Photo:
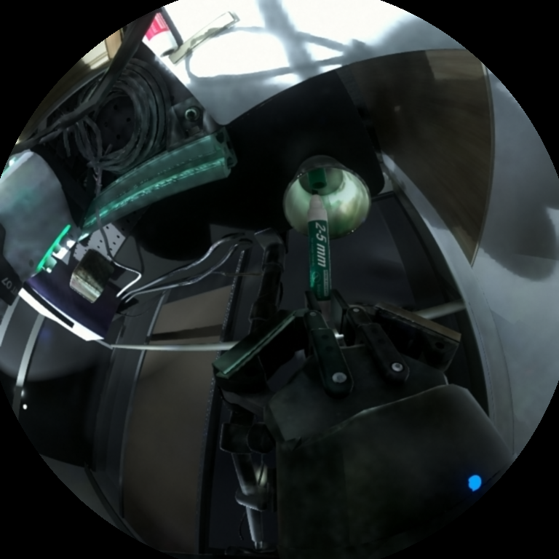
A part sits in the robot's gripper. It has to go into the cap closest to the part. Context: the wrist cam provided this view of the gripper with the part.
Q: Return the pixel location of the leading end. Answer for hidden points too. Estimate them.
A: (314, 189)
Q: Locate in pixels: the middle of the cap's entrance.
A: (318, 185)
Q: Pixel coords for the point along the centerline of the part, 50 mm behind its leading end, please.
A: (318, 244)
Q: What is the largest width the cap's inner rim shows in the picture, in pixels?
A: 14 px
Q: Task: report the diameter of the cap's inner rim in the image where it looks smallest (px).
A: 7 px
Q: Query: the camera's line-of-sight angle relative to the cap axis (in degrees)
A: 61°
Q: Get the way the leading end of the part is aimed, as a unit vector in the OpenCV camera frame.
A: [-0.04, -1.00, -0.03]
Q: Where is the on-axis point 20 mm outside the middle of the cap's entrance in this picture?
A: (321, 204)
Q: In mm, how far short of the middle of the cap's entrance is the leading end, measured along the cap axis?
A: 6 mm
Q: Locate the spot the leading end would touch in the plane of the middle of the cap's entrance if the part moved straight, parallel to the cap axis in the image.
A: (313, 184)
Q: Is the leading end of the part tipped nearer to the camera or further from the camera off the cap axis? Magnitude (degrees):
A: nearer, 5°
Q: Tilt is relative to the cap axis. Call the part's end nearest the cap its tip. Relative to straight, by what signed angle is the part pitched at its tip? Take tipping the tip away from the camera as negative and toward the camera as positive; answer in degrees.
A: +5°
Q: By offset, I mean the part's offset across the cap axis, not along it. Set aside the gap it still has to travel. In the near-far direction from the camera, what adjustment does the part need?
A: Move it farther from the camera.
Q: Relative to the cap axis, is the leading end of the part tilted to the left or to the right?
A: right
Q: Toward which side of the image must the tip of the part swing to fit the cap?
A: Left
